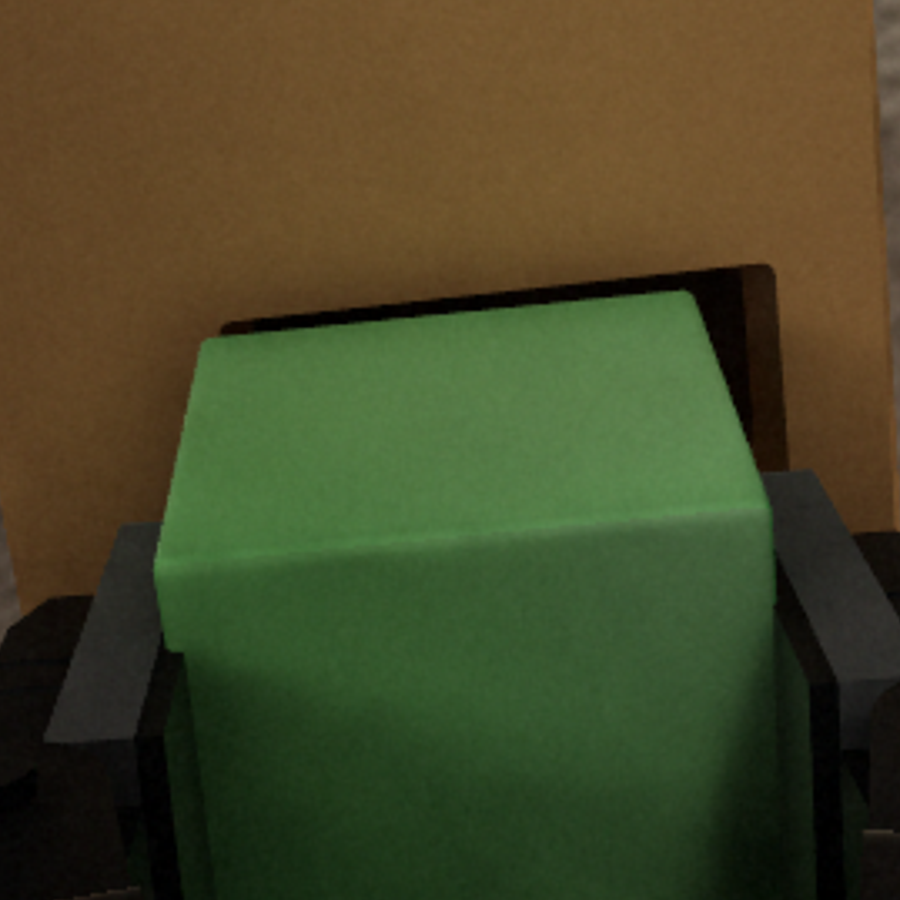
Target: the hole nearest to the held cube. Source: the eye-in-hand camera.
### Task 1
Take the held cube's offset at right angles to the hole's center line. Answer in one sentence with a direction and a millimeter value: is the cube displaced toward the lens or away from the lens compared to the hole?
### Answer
It is displaced 2.2 mm toward the lens.

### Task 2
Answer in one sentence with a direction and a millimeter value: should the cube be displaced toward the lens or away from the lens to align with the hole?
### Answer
It should be displaced 2.2 mm away from the lens.

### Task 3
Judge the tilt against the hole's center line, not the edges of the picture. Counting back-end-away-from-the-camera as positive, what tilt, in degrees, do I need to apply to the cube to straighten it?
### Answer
-2 degrees

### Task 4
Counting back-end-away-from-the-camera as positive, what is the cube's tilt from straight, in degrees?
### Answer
2 degrees

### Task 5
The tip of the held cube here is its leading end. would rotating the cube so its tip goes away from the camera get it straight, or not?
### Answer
yes

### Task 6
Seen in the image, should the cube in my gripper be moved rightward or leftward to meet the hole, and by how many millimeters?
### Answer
Rightward, 4.0 mm

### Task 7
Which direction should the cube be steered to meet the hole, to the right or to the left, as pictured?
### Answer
It should be steered to the right.
